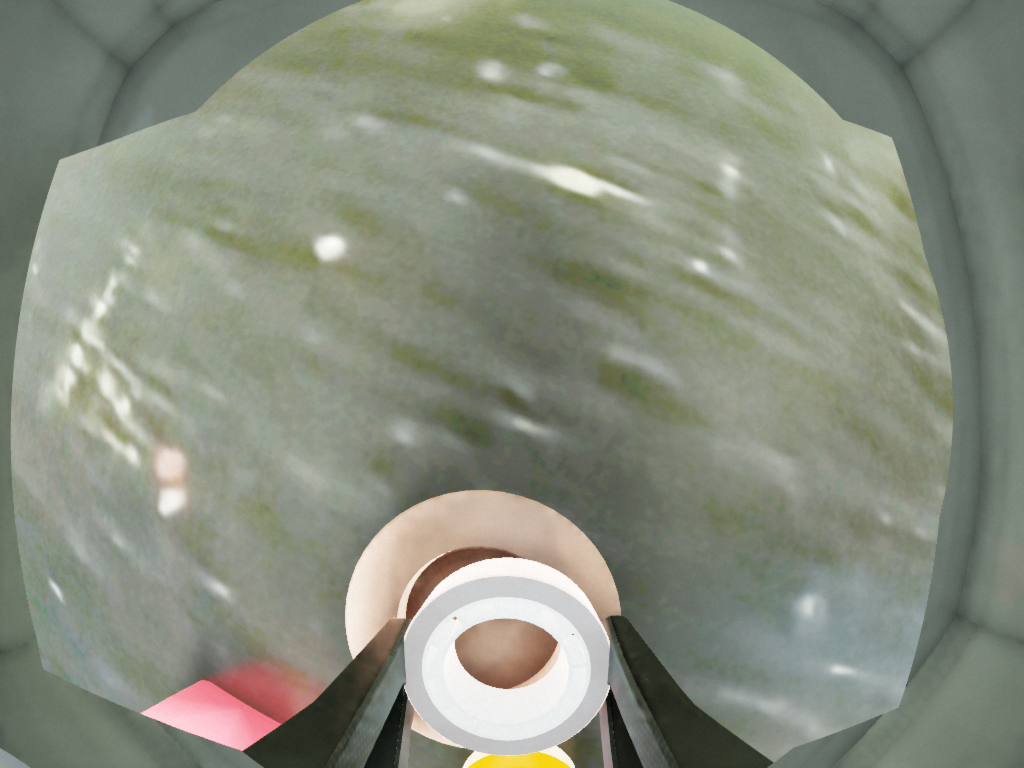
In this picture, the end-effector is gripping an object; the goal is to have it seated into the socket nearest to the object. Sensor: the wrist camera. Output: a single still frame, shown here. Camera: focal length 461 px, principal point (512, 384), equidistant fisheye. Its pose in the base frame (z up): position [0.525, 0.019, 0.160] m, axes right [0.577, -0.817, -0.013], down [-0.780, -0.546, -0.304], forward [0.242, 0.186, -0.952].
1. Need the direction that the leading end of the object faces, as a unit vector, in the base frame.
[0.11, 0.08, -0.99]

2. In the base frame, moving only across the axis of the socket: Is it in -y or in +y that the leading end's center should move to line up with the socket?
+y

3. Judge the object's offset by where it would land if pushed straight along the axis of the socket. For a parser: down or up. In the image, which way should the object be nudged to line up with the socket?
up

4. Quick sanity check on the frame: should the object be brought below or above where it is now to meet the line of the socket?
Above

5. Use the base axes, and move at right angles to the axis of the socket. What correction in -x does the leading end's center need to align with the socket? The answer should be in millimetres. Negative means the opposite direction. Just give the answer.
4

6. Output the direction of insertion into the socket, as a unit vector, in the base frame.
[0.00, 0.00, -1.00]

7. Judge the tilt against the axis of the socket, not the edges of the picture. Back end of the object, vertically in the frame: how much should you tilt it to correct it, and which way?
7°, up

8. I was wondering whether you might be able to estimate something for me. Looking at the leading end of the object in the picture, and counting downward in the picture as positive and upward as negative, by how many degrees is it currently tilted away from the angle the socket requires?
-7°

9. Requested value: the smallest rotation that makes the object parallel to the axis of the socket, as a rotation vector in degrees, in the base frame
[-4, 6, 0]

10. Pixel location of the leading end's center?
(507, 644)

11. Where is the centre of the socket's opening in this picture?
(480, 628)

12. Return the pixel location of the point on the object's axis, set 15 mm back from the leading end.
(506, 669)

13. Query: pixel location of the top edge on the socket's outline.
(480, 546)

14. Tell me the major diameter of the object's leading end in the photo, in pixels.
183 px

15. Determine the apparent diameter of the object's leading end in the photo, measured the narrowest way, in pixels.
161 px

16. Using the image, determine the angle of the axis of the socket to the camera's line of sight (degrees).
13°

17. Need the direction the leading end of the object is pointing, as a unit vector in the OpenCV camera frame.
[0.01, 0.18, 0.98]

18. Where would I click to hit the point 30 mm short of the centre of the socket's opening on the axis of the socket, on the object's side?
(468, 658)

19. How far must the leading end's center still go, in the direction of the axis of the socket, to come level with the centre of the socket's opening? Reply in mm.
Hard to tell when looking along the axis: roughly 8 to 22 mm. A side view would settle it.

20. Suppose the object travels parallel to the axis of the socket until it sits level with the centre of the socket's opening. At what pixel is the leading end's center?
(508, 631)

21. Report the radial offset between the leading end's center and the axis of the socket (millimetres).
8 mm
